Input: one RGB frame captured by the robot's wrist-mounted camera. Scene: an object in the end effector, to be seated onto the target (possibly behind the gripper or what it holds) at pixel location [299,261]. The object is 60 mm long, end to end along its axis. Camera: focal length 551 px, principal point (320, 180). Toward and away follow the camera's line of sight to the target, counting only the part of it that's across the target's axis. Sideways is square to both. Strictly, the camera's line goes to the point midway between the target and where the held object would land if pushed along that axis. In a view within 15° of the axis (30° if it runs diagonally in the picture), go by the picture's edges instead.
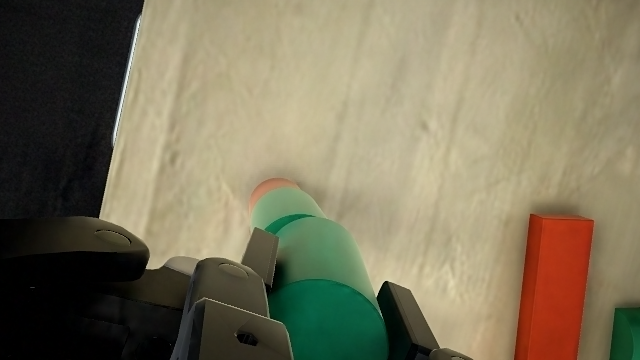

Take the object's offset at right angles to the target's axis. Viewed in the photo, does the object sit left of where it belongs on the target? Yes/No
No
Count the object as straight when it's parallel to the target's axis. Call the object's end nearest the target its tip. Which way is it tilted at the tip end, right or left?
right
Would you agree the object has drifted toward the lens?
No
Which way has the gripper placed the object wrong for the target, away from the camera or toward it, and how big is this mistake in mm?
Away from the camera, 1.7 mm.
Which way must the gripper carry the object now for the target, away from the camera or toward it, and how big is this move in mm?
Toward the camera, 1.7 mm.
